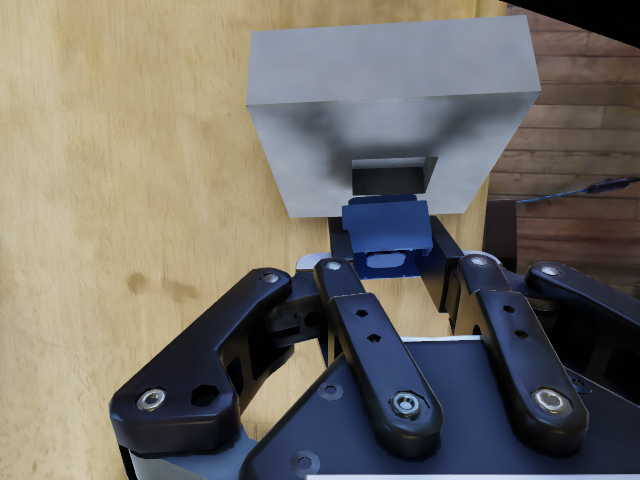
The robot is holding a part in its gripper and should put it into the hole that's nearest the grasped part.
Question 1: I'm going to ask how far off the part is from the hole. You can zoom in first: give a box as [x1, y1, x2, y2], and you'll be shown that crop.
[260, 110, 490, 340]
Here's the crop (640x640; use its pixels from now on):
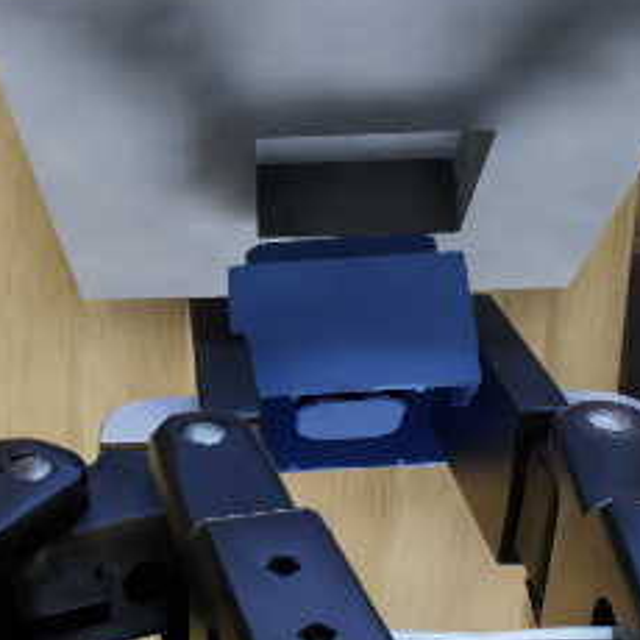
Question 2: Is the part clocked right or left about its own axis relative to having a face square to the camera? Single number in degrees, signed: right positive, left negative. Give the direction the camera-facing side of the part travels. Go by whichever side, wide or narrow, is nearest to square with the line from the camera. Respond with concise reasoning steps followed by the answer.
Across its leading end, its midline runs from [247, 287] to [428, 276]
Square to the camera, that would run from [247, 291] to [428, 272]
So it's rolled about 5° right
Final answer: +5
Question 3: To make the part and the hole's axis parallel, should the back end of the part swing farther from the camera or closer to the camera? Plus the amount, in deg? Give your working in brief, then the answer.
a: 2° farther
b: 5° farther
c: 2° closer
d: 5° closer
If it were straight, the part would be seen about 67° from end-on
It's seen about 62° from end-on
Its back end leans 67 - 62 = 5° closer to the camera, so its leading end points farther from the camera
Final answer: b
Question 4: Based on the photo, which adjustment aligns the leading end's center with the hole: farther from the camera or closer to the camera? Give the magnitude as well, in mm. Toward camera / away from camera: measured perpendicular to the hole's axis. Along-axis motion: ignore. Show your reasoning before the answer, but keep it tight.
Leading end at [337, 282], hole at [365, 189]
Gap along the axis ≈ 14.7 mm
Pushed straight in, it lands at [332, 192]
Its miss has a component of 0.0 px farther from the camera
Scale that way ≈ 3.03 px/mm
Offset = 0.0 / 3.03 = 0.0 mm
Final answer: 0.0 mm
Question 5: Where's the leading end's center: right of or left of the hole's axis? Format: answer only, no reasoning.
left
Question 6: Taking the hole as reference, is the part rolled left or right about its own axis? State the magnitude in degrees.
1° left
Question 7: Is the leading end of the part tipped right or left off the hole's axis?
left
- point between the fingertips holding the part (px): [333, 355]
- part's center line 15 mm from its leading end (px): [346, 375]
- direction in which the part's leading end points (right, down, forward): [-0.02, -0.91, 0.42]
